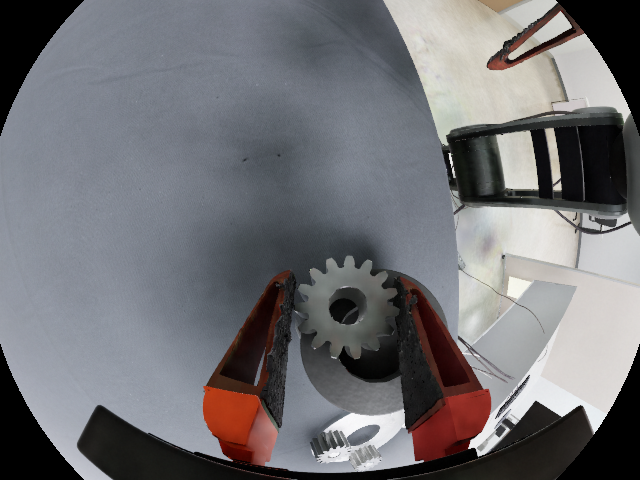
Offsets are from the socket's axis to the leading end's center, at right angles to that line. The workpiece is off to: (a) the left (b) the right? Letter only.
a
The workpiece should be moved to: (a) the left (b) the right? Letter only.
b
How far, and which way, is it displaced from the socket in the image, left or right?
17.3 mm left
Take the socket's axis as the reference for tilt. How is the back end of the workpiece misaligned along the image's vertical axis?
Tilted down
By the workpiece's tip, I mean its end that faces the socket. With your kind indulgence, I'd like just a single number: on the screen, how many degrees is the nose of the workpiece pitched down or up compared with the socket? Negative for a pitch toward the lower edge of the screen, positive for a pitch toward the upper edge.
+3°
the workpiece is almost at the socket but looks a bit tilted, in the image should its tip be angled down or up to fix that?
its tip should be angled down.
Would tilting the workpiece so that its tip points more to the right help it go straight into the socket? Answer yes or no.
yes
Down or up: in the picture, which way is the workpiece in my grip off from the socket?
up
